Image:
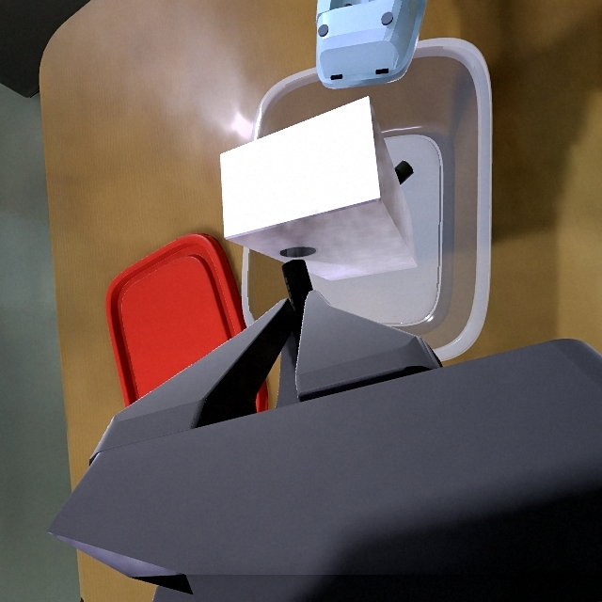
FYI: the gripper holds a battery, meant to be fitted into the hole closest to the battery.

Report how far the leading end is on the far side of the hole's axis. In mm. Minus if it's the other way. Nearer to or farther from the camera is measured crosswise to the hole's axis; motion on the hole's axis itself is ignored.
0.7
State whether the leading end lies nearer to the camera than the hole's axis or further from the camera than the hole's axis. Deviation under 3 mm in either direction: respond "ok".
ok
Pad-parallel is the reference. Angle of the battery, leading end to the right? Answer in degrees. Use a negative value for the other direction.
-1
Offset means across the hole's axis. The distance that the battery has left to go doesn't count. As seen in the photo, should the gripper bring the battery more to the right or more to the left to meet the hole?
It should bring it more to the right.
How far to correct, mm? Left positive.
-2.6 mm
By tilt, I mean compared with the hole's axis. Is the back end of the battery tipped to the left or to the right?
right
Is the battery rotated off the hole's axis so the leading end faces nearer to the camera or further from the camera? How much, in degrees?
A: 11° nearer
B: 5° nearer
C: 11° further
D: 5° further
D
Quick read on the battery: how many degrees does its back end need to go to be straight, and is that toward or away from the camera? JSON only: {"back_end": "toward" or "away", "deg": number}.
{"back_end": "away", "deg": 5}
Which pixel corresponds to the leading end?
(292, 261)
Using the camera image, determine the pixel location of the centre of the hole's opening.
(297, 252)
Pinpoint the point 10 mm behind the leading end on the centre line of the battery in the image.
(298, 283)
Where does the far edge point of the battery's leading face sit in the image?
(292, 264)
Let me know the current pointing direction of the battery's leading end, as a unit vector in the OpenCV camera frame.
[-0.26, -0.94, 0.21]
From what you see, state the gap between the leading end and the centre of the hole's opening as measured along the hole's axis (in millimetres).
3.3
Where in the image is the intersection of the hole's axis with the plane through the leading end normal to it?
(298, 260)
